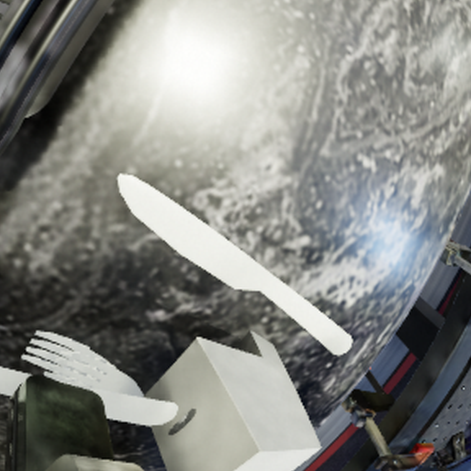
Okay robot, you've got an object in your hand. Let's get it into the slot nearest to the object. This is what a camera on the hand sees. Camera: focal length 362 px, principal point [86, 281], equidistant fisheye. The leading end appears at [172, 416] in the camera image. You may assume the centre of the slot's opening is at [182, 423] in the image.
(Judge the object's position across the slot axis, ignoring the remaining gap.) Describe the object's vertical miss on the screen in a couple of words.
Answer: Too far up
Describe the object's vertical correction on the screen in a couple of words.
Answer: Move it down
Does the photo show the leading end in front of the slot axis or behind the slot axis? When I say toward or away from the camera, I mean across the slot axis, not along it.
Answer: Behind
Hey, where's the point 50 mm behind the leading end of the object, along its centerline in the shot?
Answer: [32, 392]
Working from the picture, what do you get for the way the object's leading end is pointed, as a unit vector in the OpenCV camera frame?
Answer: [0.84, 0.32, 0.43]
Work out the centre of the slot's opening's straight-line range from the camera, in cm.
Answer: 12.3 cm
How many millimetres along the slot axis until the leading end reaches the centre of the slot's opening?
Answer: 3 mm
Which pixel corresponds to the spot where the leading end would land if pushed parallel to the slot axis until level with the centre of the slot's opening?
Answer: [178, 417]
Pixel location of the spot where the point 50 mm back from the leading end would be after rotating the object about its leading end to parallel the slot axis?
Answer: [31, 393]
